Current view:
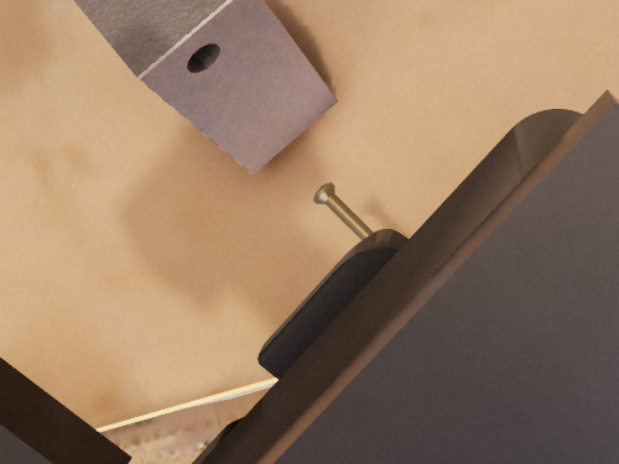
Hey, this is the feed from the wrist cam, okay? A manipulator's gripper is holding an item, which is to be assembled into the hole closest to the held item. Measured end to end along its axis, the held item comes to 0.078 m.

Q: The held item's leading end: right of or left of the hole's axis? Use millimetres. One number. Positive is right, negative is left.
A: 0.7
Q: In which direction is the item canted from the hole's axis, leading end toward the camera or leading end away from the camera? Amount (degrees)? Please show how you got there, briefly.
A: Leading end at (320, 189)
10 mm back along its center line: (360, 229)
If it were straight, that would be at (355, 230)
The difference has a component of 2.9 px away from the camera
At about 1.83 px/mm, that's 2.9 / 1.83 = 1.6 mm
Its tail end leans asin(1.6 / 10) = 9° that way, so its leading end points toward the camera
=> 9° toward
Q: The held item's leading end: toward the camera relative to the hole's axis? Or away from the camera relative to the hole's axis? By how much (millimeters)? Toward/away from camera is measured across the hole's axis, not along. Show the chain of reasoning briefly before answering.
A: Leading end at (320, 189), hole at (203, 58)
Gap along the axis ≈ 33.6 mm
Pushed straight in, it lands at (210, 60)
Its miss has a component of 6.2 px away from the camera
Scale that way ≈ 2.82 px/mm
Offset = 6.2 / 2.82 = 2.2 mm
=> 2.2 mm away
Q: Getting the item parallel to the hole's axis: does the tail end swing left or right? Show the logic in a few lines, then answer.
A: Leading end at (320, 189)
10 mm back along its center line: (360, 229)
If it were straight, that would be at (355, 230)
The difference has a component of 4.8 px right
At about 5.7 px/mm, that's 4.8 / 5.7 = 0.8 mm
Its tail end leans asin(0.8 / 10) = 5° that way, so its leading end points left
=> left
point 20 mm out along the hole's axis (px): (268, 134)
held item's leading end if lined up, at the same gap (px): (314, 188)
